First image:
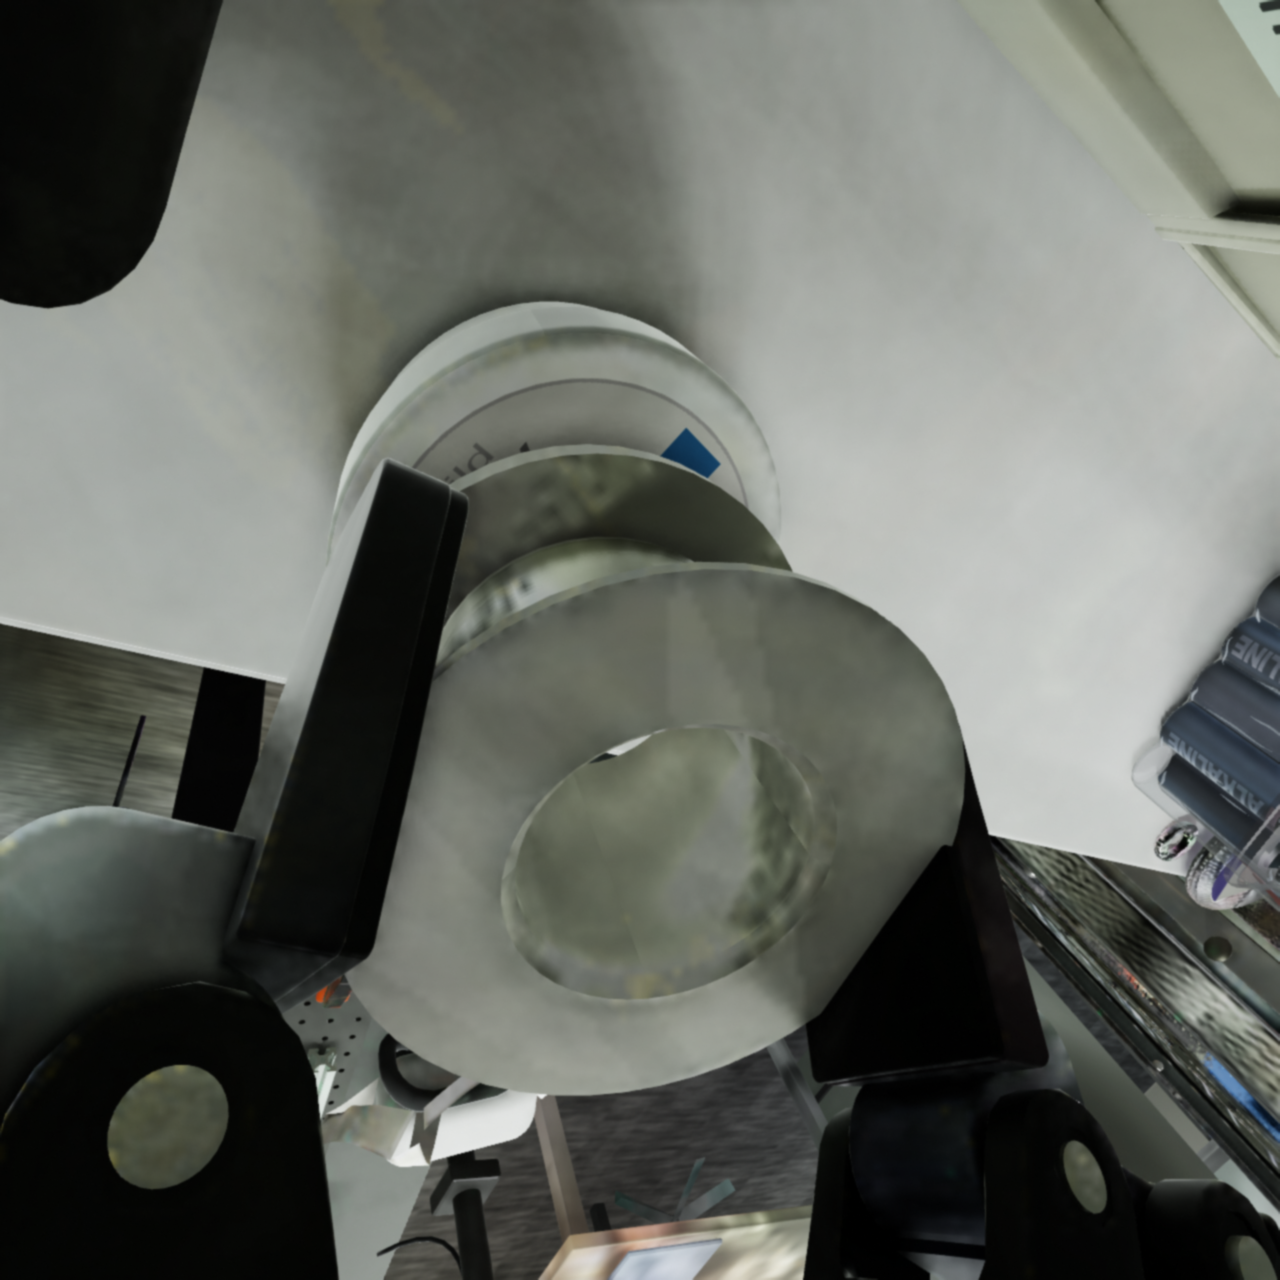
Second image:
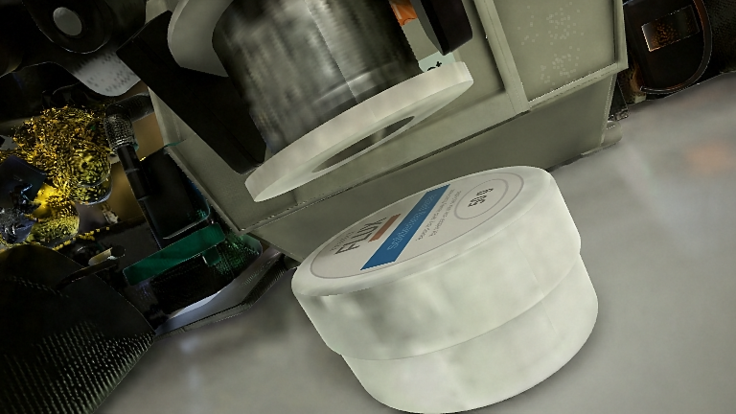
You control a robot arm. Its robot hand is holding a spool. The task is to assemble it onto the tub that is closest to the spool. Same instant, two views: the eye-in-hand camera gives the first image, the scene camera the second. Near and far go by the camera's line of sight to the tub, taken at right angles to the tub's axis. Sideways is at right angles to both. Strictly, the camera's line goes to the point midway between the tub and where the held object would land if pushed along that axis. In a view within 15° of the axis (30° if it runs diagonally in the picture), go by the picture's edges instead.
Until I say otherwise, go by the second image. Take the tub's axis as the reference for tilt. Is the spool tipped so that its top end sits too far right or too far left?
left
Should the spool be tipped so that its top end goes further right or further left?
right
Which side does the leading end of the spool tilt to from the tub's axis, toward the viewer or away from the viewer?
Toward
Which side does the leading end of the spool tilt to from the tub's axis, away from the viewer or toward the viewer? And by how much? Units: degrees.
5 degrees toward
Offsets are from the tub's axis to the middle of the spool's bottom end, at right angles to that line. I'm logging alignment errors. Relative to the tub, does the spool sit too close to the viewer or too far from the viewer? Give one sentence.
It sits too close to the viewer.
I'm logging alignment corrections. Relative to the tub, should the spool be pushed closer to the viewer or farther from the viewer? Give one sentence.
It should be pushed farther from the viewer.
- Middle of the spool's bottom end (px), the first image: (584, 671)
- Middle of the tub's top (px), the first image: (575, 577)
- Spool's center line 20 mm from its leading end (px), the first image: (632, 763)
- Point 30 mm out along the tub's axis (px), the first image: (646, 696)
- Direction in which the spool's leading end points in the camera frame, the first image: [-0.29, -0.41, 0.87]
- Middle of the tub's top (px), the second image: (410, 217)
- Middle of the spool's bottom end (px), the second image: (362, 145)
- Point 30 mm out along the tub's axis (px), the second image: (359, 101)
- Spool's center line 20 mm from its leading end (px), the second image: (320, 65)
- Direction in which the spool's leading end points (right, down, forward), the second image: [0.47, 0.88, 0.06]
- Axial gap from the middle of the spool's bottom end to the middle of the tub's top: 0.0205 m
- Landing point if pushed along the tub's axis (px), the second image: (398, 226)
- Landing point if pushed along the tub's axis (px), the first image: (545, 593)
